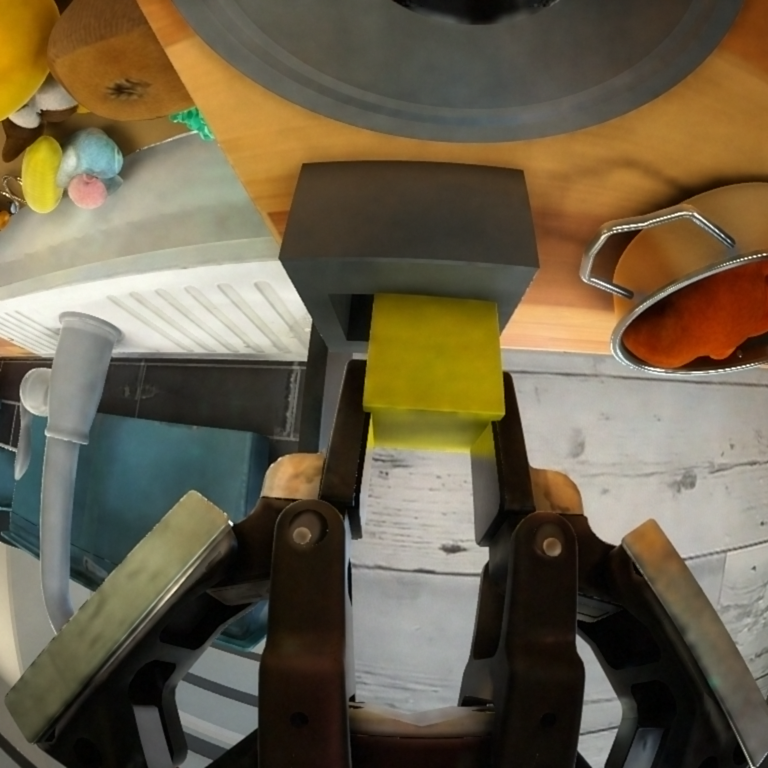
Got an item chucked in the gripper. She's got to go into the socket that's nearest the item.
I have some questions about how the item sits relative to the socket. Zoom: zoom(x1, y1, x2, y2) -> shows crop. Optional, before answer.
zoom(310, 130, 690, 510)
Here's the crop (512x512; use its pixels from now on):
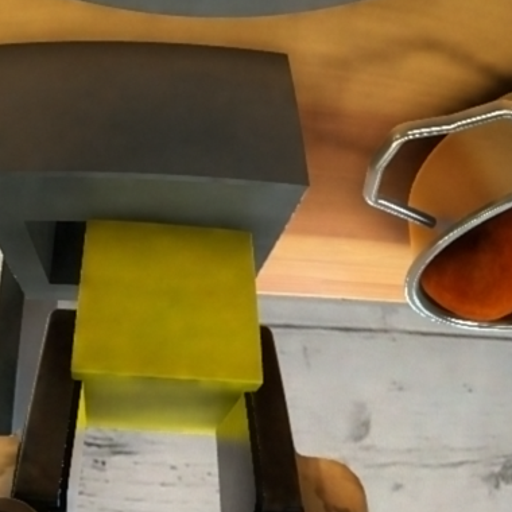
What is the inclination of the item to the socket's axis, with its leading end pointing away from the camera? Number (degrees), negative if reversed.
10
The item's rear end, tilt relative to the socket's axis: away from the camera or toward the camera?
Toward
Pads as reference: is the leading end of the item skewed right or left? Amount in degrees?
Left, 1°
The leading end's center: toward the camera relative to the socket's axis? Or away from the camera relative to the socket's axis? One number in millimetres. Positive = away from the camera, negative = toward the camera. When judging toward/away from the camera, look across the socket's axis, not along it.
-3.1
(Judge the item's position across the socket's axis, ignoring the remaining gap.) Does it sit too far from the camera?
No.
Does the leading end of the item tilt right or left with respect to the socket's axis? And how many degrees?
0°
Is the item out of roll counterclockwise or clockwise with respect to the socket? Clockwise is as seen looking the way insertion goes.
Clockwise
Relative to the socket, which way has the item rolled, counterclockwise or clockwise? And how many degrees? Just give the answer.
Clockwise, 3°
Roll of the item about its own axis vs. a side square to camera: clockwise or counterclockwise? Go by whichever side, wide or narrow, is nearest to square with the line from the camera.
Clockwise
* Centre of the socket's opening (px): (113, 258)
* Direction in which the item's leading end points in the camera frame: [0.07, -0.90, 0.42]
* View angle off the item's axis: 57°
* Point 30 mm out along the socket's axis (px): (103, 405)
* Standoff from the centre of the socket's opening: 3.3 mm
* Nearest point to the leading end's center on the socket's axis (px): (112, 273)
